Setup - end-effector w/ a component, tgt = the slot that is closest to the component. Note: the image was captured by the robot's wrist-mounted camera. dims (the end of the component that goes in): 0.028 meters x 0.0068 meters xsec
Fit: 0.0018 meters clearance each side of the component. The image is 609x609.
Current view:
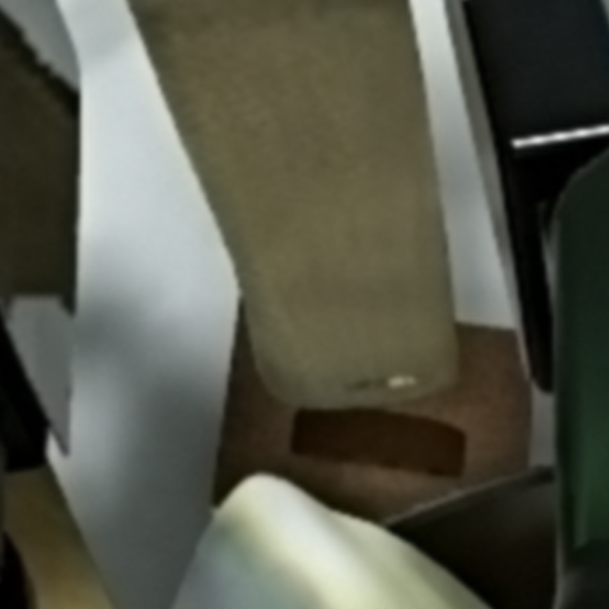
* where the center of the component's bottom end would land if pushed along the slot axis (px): (366, 467)
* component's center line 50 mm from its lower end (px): (348, 316)

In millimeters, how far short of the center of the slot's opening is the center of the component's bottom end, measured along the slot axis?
Unclear when looking along the axis: about 23 to 58 mm. A look from the side would help.

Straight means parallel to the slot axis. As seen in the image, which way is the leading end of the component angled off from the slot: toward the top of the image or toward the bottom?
top

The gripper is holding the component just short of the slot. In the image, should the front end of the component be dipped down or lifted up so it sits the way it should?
down
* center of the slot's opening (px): (378, 438)

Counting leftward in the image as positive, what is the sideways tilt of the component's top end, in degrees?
4.9°

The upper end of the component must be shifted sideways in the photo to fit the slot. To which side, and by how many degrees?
Right, 4.9°
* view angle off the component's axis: 10.9°

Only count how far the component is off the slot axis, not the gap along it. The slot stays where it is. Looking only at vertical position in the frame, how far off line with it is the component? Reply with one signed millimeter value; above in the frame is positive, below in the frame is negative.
-5.3 mm

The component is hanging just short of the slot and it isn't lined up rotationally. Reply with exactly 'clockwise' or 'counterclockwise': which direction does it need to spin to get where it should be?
clockwise

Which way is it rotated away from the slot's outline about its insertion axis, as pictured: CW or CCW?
CCW
